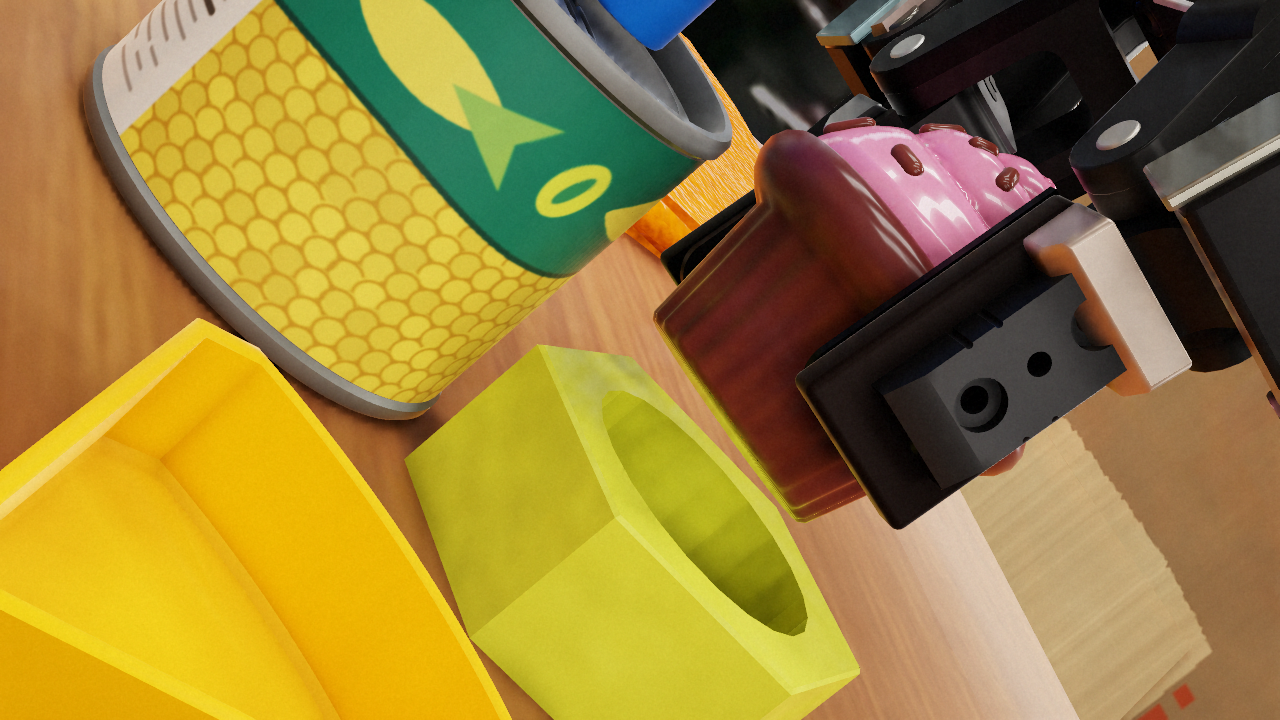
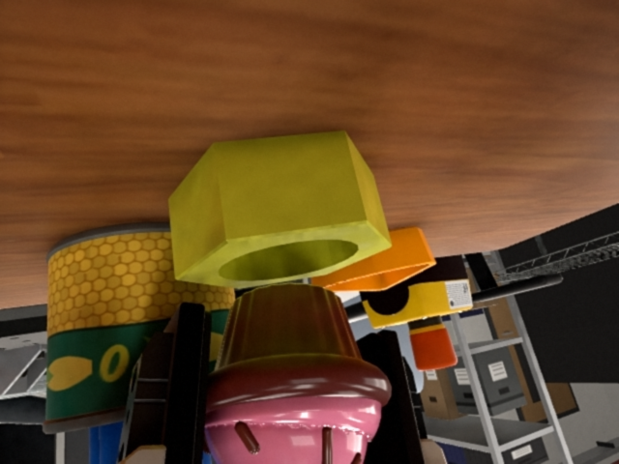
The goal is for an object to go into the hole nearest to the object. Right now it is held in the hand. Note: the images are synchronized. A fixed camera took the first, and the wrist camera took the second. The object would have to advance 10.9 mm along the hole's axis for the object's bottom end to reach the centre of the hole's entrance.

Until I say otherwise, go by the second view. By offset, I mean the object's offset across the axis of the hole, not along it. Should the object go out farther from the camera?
No
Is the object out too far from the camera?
Yes
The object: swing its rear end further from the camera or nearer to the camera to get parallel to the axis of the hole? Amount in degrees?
further, 16 deg
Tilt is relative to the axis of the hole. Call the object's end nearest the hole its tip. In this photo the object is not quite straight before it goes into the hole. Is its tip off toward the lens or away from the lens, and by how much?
Away from the lens, 16°
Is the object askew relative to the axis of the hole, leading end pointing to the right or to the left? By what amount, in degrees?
right, 6 deg
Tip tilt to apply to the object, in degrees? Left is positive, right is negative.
+6°
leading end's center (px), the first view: [724, 420]
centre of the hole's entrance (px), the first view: [706, 510]
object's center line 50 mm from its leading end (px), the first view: [1042, 194]
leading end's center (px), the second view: [286, 306]
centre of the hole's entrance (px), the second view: [289, 262]
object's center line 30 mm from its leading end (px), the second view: [292, 416]
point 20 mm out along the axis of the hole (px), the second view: [302, 333]
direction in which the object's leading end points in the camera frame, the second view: [-0.08, -0.83, 0.55]
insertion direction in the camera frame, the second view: [-0.19, -0.94, 0.30]
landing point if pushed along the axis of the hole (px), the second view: [280, 271]
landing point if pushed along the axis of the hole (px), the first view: [660, 473]
